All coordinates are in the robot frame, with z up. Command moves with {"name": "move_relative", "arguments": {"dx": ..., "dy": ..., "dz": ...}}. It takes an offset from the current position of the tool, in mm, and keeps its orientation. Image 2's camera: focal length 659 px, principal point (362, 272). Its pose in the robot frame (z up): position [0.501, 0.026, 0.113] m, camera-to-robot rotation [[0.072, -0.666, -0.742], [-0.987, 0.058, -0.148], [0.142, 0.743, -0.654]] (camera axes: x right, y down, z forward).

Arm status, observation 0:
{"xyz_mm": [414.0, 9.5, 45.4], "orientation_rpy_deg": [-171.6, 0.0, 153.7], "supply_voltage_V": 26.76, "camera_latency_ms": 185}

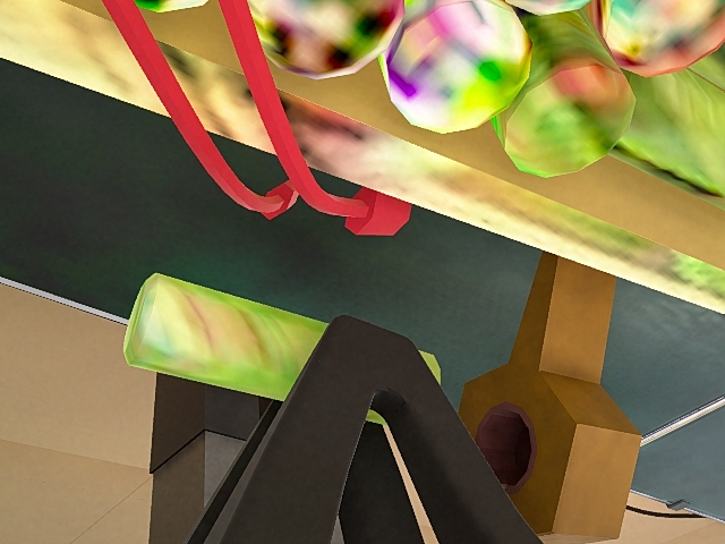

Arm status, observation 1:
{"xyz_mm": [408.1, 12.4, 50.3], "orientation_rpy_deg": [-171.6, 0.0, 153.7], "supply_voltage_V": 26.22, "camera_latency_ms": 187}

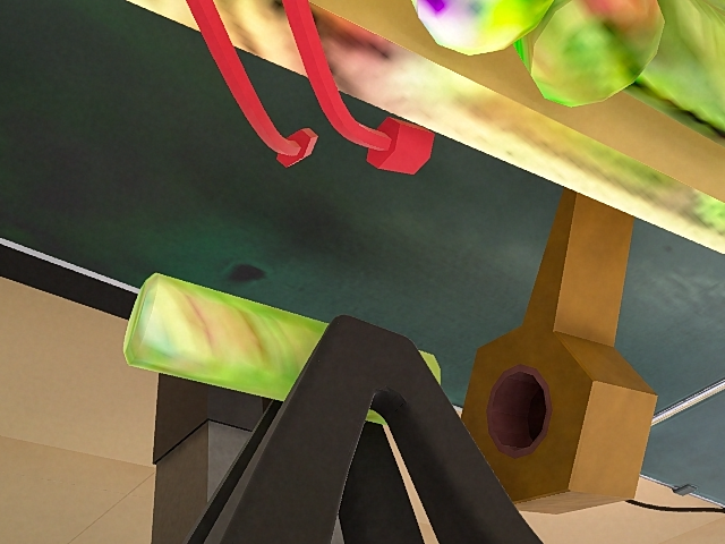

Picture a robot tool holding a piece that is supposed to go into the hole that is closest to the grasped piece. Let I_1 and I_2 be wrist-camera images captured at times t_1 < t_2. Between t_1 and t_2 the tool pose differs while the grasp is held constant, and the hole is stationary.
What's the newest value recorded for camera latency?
187 ms

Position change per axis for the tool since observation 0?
[-5.9, 2.9, 4.9]

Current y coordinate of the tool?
12.4

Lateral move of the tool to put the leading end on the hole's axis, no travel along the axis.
{"name": "move_relative", "arguments": {"dx": -2.4, "dy": 1.2, "dz": -2.0}}
